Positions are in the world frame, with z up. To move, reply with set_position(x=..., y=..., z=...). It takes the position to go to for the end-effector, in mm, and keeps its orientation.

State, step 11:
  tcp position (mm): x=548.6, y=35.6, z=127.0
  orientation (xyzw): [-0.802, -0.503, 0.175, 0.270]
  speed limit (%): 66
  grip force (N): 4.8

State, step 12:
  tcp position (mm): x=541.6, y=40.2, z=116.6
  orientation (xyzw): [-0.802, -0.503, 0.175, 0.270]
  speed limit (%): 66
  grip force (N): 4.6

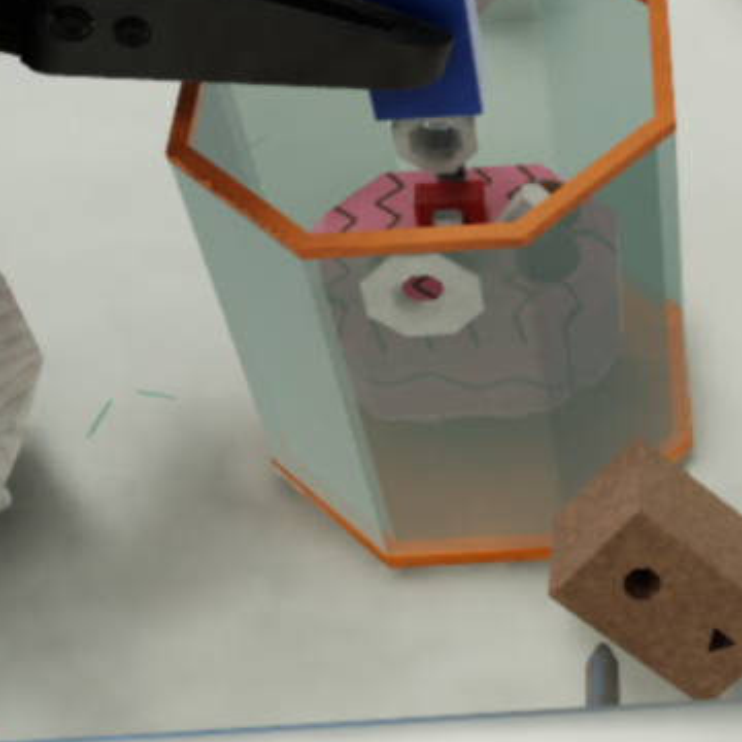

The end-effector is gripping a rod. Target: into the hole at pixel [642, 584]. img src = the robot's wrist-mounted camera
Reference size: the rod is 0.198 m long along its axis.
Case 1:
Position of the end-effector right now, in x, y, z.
x=541.6, y=40.2, z=116.6

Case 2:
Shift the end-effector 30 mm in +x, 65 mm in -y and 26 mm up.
set_position(x=571.6, y=-24.8, z=142.6)

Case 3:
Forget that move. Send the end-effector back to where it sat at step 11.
set_position(x=548.6, y=35.6, z=127.0)
